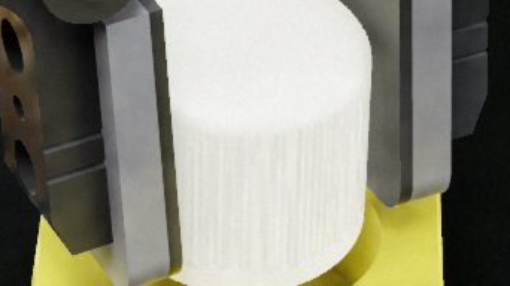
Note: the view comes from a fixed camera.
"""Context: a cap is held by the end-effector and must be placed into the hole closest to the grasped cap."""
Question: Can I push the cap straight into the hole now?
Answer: Not yet. Tilt the cap's rear end 2° left and 6° away from the camera, pivoting on its lower end. Shift the cap 1.0 mm right and 1.8 mm toward the camera. Then push it straight in.
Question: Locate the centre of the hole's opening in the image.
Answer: (250, 234)
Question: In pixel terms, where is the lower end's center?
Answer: (241, 208)
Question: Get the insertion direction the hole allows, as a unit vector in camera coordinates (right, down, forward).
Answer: [0.01, 0.84, 0.54]
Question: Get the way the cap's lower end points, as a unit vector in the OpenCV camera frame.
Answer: [-0.03, 0.78, 0.62]
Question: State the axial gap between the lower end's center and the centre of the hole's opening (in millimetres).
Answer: 2.5 mm
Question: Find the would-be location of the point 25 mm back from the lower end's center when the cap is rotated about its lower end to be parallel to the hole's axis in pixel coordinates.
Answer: (235, 33)
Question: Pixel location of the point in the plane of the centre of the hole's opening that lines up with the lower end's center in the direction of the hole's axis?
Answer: (241, 225)
